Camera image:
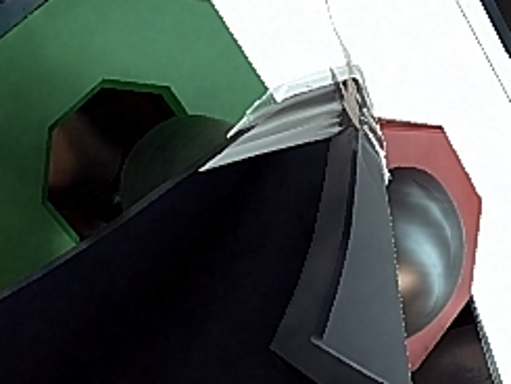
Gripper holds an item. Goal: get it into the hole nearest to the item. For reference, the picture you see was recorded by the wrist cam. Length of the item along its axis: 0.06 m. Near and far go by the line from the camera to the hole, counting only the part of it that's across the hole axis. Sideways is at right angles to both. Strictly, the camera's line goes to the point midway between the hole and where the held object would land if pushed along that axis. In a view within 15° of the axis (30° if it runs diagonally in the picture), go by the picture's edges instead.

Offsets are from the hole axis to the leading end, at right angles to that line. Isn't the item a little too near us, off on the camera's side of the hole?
No
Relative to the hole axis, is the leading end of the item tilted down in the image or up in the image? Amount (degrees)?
up, 1°
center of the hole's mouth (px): (126, 169)
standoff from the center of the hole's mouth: 2 mm
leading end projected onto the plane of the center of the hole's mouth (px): (168, 180)
